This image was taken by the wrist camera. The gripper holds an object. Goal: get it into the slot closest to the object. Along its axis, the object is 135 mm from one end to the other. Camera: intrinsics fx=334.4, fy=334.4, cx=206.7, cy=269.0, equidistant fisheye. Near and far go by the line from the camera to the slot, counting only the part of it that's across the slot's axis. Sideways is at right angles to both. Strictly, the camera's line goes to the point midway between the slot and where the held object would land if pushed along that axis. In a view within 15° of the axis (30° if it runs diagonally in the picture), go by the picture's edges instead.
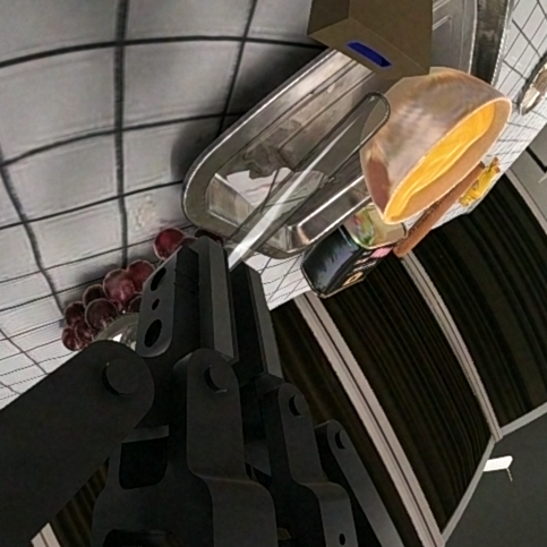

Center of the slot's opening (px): (371, 54)
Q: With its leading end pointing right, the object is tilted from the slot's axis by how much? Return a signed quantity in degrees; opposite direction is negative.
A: 32
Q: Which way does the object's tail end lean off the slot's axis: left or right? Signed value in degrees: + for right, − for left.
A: -32
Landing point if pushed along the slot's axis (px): (391, 61)
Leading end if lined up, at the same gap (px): (365, 92)
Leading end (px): (386, 98)
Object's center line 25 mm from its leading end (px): (323, 162)
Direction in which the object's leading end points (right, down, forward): [0.64, -0.65, -0.40]
